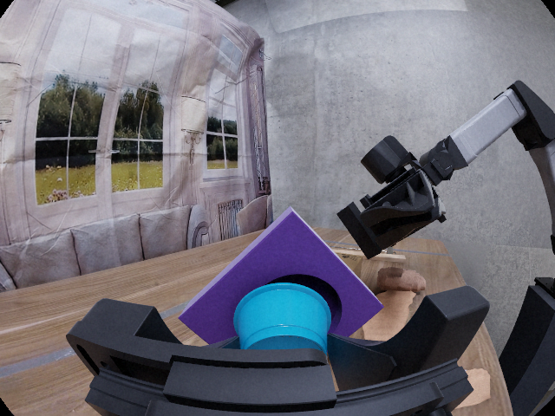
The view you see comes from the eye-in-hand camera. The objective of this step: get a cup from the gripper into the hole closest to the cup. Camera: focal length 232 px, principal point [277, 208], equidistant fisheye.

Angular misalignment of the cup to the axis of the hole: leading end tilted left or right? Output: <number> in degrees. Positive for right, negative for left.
0

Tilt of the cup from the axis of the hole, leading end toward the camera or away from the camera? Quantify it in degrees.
toward, 6 degrees

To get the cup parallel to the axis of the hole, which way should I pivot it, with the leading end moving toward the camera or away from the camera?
away
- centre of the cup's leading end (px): [282, 322]
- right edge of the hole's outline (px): [342, 310]
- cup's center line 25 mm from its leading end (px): [283, 345]
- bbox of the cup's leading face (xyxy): [234, 282, 330, 354]
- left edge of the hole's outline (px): [249, 319]
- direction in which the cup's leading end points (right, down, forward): [-0.01, -0.21, 0.98]
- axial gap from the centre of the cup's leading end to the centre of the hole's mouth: 8.8 mm
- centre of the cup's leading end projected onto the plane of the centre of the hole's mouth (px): [282, 316]
